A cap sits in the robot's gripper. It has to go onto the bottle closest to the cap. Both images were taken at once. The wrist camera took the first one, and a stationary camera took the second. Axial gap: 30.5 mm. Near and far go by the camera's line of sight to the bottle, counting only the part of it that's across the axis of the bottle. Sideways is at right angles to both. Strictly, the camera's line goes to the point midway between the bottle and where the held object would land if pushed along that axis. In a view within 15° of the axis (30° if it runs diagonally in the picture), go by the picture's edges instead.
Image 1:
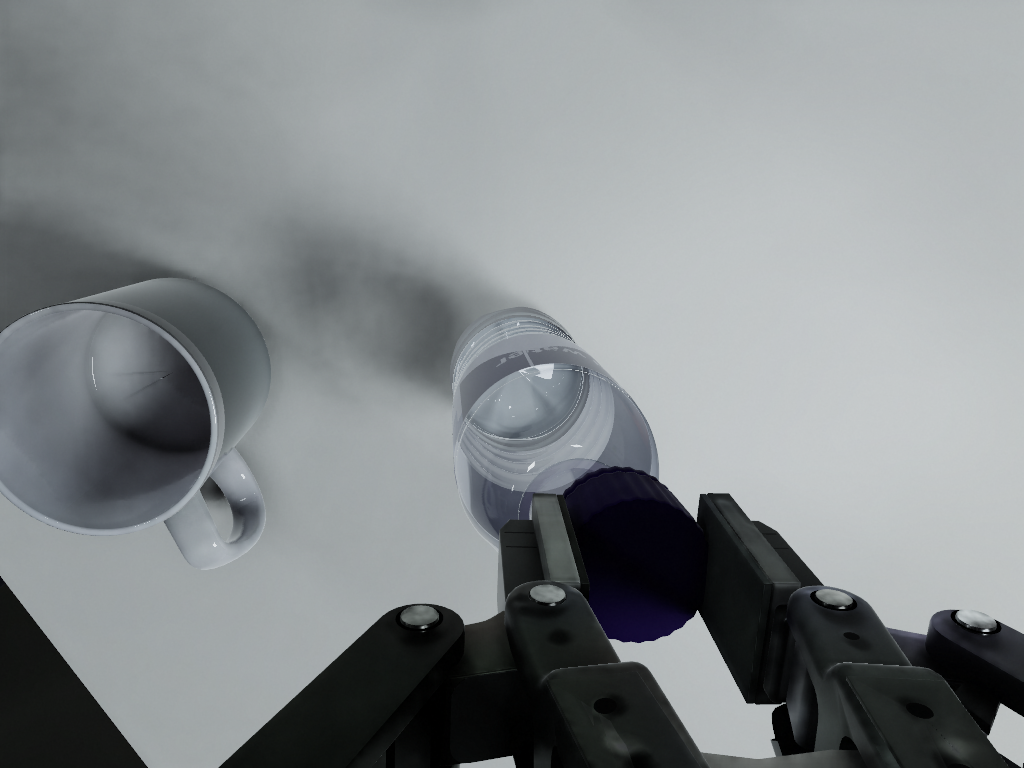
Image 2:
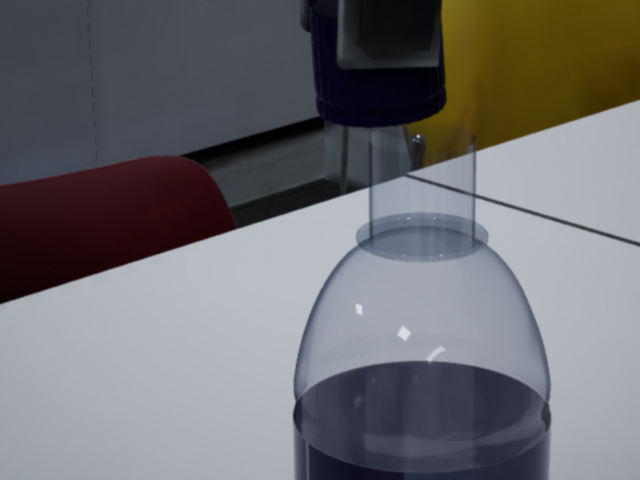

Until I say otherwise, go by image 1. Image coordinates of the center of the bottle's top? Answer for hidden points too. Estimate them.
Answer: [577, 516]
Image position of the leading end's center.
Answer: [615, 530]
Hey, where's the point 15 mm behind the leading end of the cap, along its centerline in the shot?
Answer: [628, 554]
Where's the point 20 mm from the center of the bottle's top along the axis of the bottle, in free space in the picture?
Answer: [591, 548]
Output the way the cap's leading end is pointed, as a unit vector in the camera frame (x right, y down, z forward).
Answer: [-0.06, -0.15, 0.99]
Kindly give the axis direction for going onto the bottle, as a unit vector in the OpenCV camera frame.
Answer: [-0.08, -0.22, 0.97]
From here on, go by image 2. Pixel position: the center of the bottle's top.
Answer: [422, 233]
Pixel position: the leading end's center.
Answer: [381, 107]
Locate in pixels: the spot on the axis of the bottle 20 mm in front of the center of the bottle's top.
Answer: [422, 152]
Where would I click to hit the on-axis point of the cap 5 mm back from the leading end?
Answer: [380, 87]
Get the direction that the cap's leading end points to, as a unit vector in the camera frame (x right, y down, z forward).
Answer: [0.08, 0.92, 0.38]
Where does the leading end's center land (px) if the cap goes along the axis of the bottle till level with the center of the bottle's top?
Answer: [382, 232]
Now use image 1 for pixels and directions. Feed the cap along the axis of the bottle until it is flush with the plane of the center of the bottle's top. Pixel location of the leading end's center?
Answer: [590, 484]
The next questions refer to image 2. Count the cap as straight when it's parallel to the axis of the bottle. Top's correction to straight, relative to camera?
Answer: 3° away from the camera.
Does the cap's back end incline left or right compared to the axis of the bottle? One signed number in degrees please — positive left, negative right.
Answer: +4
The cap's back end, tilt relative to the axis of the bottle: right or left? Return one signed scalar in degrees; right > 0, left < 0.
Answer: -4
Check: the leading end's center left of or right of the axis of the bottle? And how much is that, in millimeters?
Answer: 9 mm left
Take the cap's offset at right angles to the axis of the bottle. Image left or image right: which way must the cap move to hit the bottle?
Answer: Image right
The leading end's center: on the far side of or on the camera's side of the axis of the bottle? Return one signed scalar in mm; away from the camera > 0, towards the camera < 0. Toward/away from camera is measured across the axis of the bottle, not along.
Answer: 0
